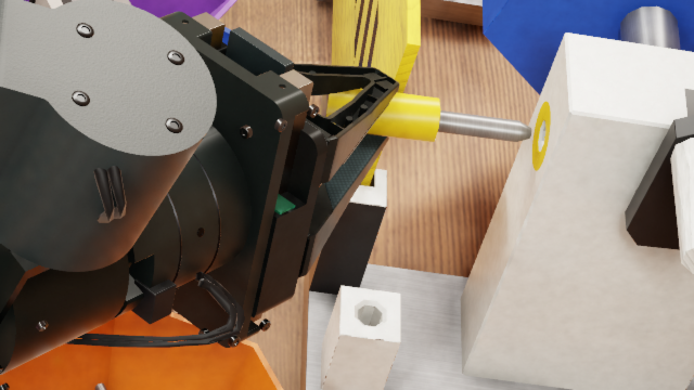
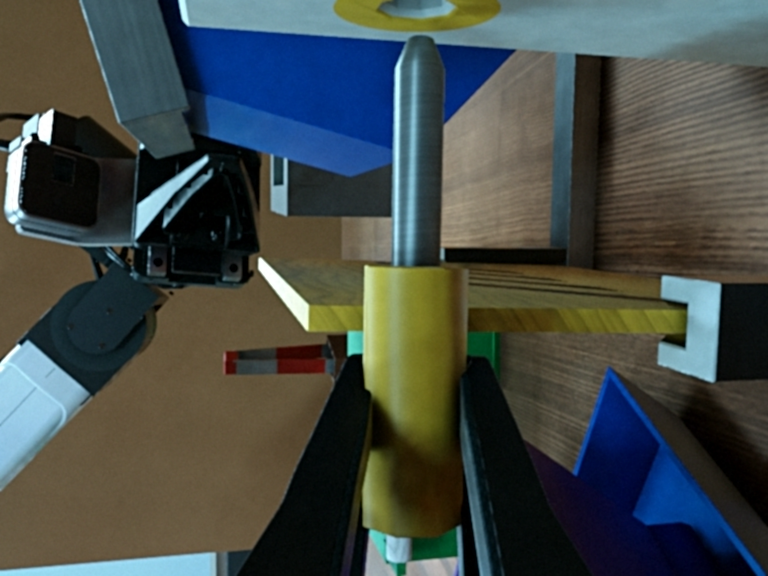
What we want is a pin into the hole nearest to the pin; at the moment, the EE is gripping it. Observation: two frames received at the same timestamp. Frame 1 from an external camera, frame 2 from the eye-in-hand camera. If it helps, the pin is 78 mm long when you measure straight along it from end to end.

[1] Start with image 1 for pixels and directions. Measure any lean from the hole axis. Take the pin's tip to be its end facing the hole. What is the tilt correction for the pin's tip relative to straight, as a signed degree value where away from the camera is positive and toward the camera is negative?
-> -2°
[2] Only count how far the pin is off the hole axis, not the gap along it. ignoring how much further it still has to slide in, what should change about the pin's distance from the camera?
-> make it closer
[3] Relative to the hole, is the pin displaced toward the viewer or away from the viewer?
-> Away from the viewer
